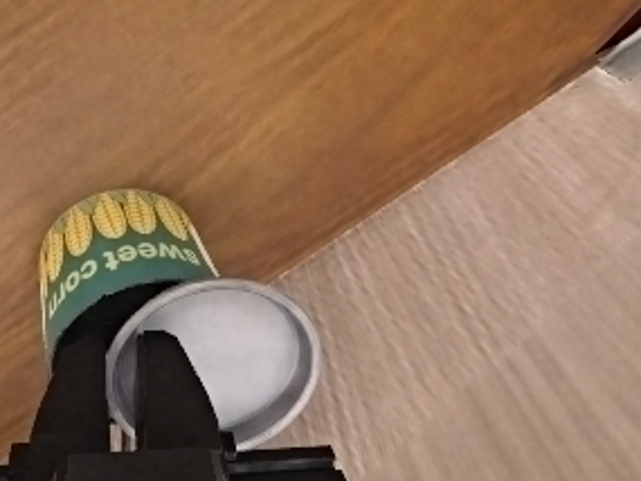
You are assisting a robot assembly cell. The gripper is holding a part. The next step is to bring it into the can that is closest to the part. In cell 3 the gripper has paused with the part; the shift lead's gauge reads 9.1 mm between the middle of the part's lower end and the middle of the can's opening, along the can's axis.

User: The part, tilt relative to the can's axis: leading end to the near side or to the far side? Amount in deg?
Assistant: Far side, 9°
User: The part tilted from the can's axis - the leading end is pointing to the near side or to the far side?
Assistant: Far side
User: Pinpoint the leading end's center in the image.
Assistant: (209, 356)
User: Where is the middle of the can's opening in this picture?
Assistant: (148, 355)
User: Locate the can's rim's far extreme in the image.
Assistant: (171, 412)
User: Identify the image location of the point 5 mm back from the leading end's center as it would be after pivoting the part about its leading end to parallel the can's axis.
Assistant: (214, 369)
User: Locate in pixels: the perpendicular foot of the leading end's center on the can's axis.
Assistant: (154, 378)
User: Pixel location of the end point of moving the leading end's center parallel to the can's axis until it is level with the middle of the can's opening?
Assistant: (200, 335)
